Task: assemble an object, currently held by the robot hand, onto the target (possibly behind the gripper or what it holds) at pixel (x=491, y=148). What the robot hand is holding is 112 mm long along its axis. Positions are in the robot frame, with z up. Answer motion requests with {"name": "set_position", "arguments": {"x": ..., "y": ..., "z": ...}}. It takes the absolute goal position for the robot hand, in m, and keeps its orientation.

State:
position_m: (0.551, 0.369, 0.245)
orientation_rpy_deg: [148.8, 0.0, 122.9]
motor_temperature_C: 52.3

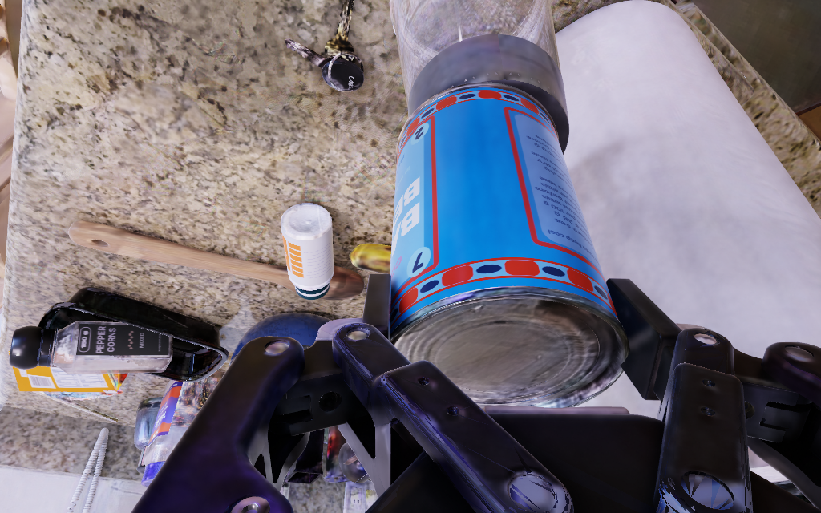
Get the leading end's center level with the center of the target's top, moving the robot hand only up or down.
{"name": "set_position", "arguments": {"x": 0.551, "y": 0.369, "z": 0.240}}

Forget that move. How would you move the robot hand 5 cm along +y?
{"name": "set_position", "arguments": {"x": 0.551, "y": 0.419, "z": 0.245}}
